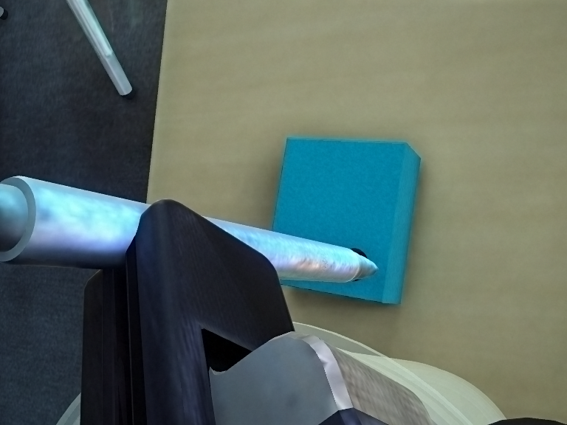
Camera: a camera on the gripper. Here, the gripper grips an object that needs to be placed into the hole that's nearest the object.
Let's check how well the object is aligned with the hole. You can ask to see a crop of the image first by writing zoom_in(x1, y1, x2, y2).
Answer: zoom_in(310, 200, 450, 340)
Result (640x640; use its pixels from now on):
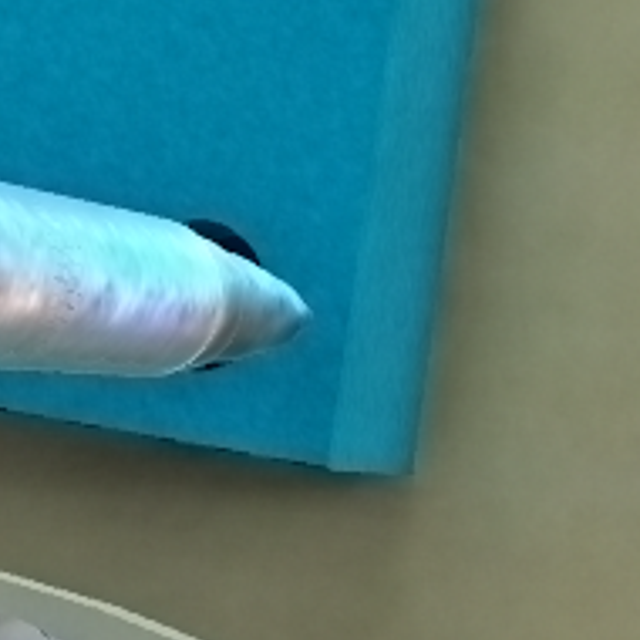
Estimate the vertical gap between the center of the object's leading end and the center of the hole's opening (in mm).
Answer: 1.3 mm
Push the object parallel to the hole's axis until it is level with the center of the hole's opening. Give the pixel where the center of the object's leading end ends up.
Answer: (312,320)
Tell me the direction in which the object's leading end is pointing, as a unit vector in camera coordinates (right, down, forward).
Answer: [0.43, 0.14, 0.89]
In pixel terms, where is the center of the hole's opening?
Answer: (194,295)
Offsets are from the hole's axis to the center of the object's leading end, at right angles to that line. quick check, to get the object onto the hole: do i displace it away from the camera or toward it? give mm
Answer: away from the camera, 8.6 mm
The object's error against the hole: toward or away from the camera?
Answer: Toward
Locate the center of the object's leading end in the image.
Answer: (306,319)
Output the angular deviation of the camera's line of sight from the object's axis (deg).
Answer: 17 degrees
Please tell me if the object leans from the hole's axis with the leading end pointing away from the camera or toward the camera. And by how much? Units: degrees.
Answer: Away, 1 degree
